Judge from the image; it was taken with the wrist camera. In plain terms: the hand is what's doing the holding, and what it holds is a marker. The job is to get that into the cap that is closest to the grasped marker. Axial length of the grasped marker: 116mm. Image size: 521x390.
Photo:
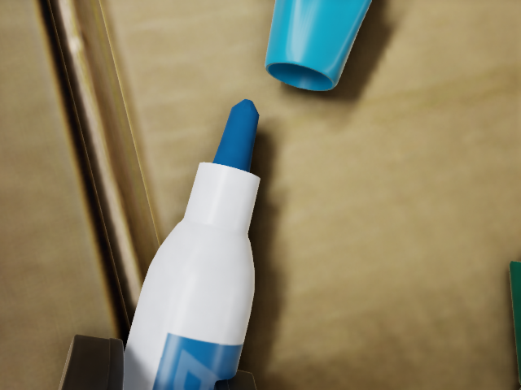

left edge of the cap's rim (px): (267, 68)
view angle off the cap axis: 72.1 degrees
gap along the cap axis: 6 mm
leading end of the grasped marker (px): (248, 100)
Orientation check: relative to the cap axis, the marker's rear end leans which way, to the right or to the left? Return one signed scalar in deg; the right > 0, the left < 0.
1.4
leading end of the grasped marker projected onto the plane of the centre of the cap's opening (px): (258, 64)
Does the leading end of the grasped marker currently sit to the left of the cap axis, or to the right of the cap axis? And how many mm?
7 mm left
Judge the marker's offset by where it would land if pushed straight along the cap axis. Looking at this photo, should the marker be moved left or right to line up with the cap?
It should be moved right.
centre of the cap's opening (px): (300, 77)
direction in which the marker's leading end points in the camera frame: [0.24, -0.96, 0.11]
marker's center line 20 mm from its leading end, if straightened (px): (214, 219)
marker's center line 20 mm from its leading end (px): (217, 219)
